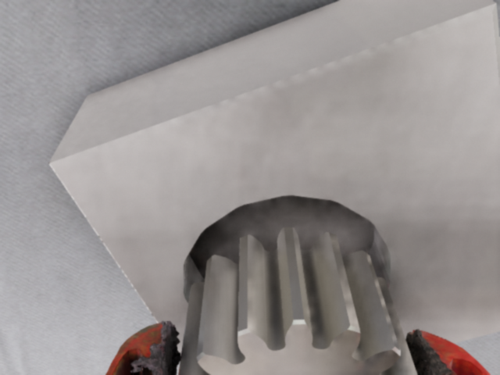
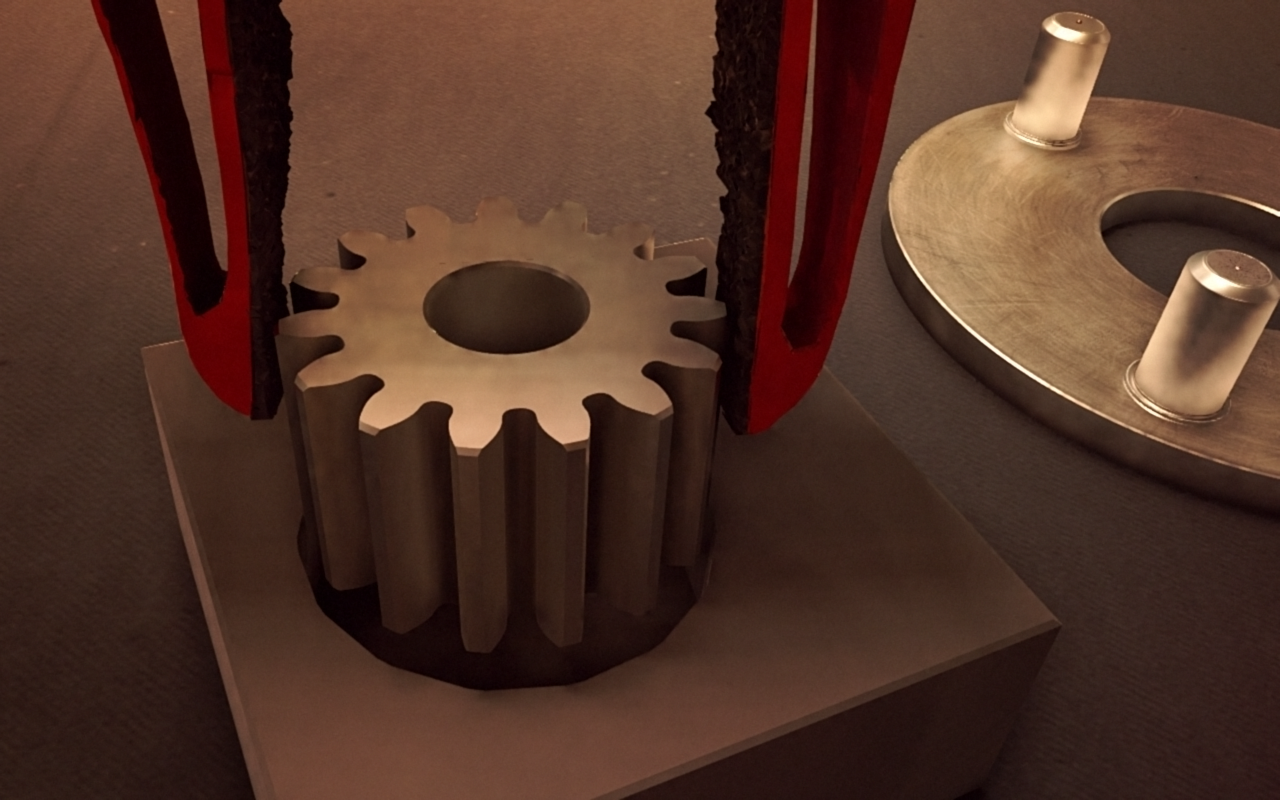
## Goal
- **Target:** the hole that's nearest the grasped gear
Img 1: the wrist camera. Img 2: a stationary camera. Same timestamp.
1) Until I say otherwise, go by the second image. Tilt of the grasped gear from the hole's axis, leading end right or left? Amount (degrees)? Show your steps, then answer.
Leading end at (510, 500)
20 mm back along its center line: (507, 349)
If it were straight, that would be at (515, 354)
The difference has a component of 7.6 px left
At about 10.39 px/mm, that's 7.6 / 10.39 = 0.7 mm
Its back end leans asin(0.7 / 20) = 2° that way, so its leading end points right
Answer: 2 degrees right
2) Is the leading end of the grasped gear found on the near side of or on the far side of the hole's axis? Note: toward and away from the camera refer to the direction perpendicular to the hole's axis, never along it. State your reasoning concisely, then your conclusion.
The second image: leading end at (510, 500), hole at (511, 518)
The first image: leading end at (287, 306), hole at (287, 282)
Let g be the gap along the axis, d the offset away from the second image's camera, and s the offset to the right in the second image
s ≈ -0.1 mm
In the second image it looks 2.0 mm out along the axis: 0.69 g + 0.72 d = 2.0
In the first image it looks 5.2 mm out along the axis: 0.69 g - 0.71 d + 0.14 s = 5.2
Solving: g = 5.2 mm, d = -2.2 mm
Answer: Near side
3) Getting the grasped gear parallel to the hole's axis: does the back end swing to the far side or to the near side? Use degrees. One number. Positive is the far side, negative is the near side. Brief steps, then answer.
Leading end at (510, 500)
20 mm back along its center line: (507, 349)
If it were straight, that would be at (515, 354)
The difference has a component of 4.7 px to the far side
At about 6.41 px/mm, that's 4.7 / 6.41 = 0.7 mm
Its back end leans asin(0.7 / 20) = 2° that way, so its leading end points to the near side
Answer: -2
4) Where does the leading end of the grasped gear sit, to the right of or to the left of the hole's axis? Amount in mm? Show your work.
Leading end at (510, 500), hole at (511, 518)
Gap along the axis ≈ 5.2 mm
Pushed straight in, it lands at (509, 533)
Its miss has a component of 1.3 px left
Scale that way ≈ 9.07 px/mm
Offset = 1.3 / 9.07 = 0.1 mm
Answer: 0.1 mm left
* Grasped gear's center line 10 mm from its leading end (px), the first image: (291, 342)
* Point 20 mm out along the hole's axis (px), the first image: (297, 356)
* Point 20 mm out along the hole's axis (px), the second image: (515, 380)
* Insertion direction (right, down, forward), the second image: [-0.09, 0.76, 0.64]
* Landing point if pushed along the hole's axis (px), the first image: (285, 289)
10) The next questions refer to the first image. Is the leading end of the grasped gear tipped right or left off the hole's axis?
Right
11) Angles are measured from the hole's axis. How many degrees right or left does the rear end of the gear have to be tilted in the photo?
2° right.
